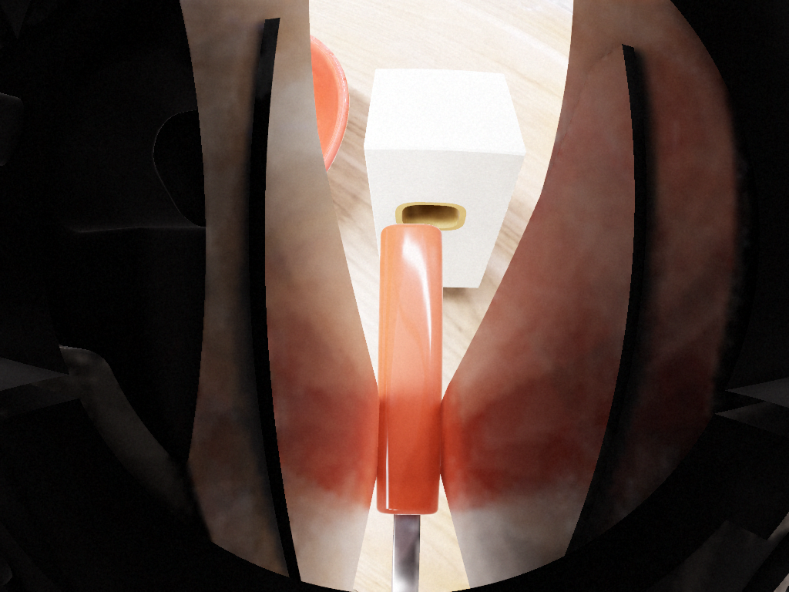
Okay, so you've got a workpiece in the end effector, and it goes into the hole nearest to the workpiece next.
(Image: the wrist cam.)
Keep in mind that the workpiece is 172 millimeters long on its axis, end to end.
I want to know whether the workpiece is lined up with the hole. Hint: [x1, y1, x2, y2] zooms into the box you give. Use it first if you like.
[250, 140, 580, 470]
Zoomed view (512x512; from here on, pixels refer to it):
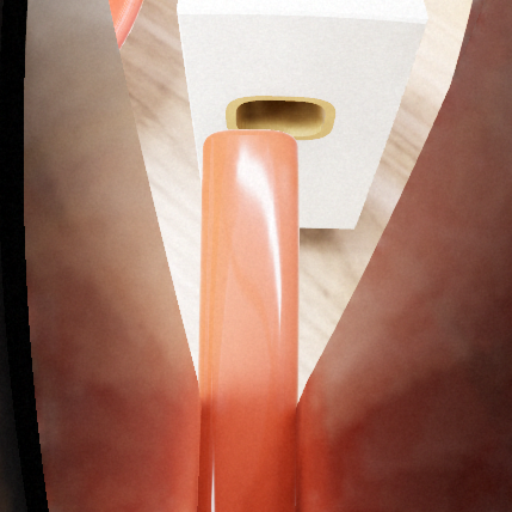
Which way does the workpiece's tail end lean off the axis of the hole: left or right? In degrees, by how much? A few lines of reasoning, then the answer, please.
Leading end at (250, 140)
50 mm back along its center line: (248, 367)
If it were straight, that would be at (243, 373)
The difference has a component of 5.6 px right
At about 5.64 px/mm, that's 5.6 / 5.64 = 1.0 mm
Its tail end leans asin(1.0 / 50) = 1° that way, so its leading end points left
=> Right, 1°
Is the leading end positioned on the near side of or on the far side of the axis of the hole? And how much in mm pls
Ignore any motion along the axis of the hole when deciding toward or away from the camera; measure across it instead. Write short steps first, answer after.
Leading end at (250, 140), hole at (280, 119)
Gap along the axis ≈ 10.9 mm
Pushed straight in, it lands at (251, 101)
Its miss has a component of 17.6 px to the near side
Scale that way ≈ 2.62 px/mm
Offset = 17.6 / 2.62 = 6.7 mm
=> Near side, 6.7 mm
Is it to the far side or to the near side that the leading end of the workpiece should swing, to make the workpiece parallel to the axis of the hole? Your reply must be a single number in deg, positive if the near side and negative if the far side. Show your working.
If it were straight, the workpiece would be seen about 56° from end-on
It's seen about 51° from end-on
Its tail end leans 56 - 51 = 5° to the near side, so its leading end points to the far side
=> 5
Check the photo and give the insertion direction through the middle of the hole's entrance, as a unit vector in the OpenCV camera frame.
[0.04, -0.91, 0.41]
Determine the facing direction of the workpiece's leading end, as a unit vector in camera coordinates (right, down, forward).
[0.03, -0.87, 0.49]
